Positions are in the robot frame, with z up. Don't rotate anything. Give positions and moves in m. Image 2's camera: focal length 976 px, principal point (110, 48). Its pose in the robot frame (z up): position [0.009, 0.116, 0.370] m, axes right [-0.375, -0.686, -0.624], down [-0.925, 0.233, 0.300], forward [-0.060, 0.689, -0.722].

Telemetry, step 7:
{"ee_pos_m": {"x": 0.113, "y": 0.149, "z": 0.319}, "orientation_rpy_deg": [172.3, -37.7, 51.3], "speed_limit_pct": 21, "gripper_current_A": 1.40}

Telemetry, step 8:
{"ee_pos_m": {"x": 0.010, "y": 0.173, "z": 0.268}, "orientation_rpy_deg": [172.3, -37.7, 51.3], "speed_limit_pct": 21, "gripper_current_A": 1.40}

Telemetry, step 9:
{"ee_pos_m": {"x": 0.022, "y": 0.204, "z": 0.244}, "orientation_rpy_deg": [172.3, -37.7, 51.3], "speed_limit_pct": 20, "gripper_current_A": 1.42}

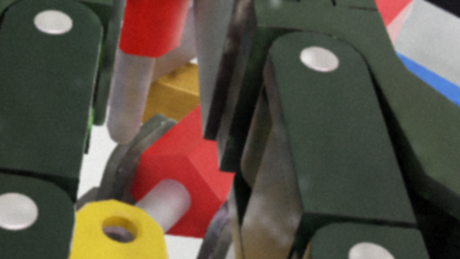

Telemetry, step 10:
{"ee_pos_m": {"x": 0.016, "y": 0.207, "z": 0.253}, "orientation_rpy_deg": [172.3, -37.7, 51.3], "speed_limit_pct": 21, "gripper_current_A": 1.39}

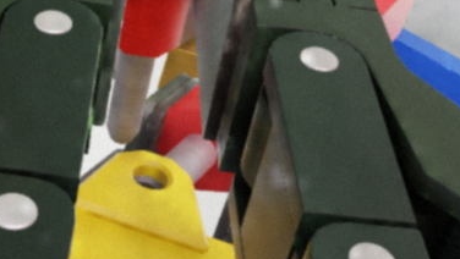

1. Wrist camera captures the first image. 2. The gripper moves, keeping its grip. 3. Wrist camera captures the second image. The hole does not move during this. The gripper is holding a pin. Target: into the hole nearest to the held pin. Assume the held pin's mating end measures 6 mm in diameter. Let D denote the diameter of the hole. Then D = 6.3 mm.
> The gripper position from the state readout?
{"x": 0.016, "y": 0.207, "z": 0.253}
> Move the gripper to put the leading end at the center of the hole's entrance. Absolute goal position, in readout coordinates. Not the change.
{"x": 0.008, "y": 0.202, "z": 0.255}
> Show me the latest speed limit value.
21%
